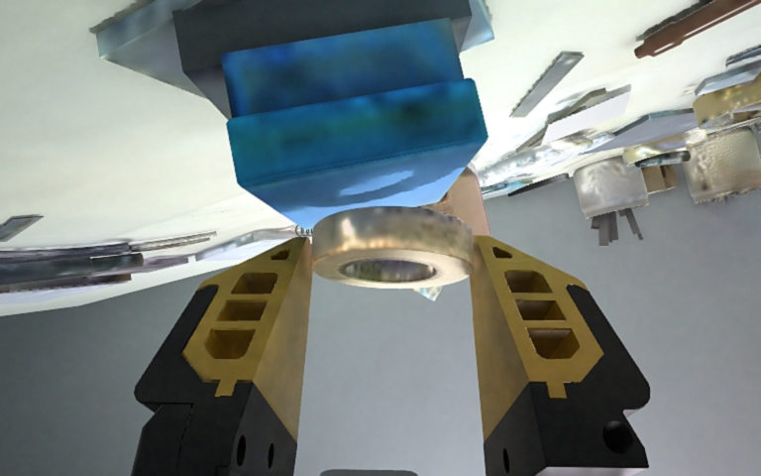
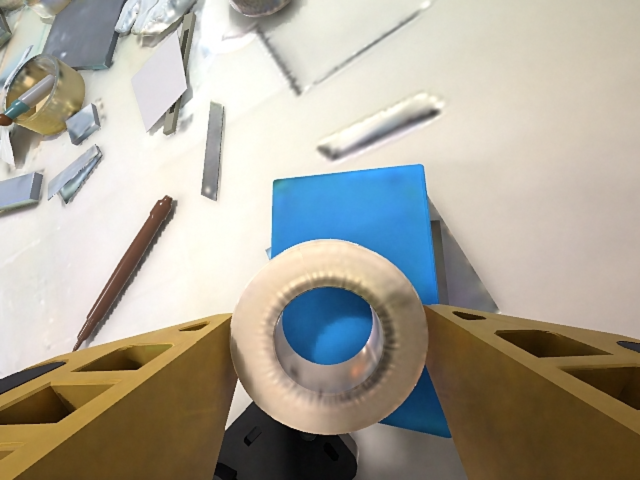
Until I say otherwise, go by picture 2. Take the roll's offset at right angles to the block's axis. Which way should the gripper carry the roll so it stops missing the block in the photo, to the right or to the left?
It should carry it to the right.
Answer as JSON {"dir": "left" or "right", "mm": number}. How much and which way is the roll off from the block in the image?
{"dir": "left", "mm": 4.6}
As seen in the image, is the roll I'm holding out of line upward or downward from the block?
downward
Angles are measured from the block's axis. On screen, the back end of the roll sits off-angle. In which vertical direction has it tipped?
Down
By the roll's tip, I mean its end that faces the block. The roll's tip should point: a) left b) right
b
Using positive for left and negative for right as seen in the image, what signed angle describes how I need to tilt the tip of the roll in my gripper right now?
-14°
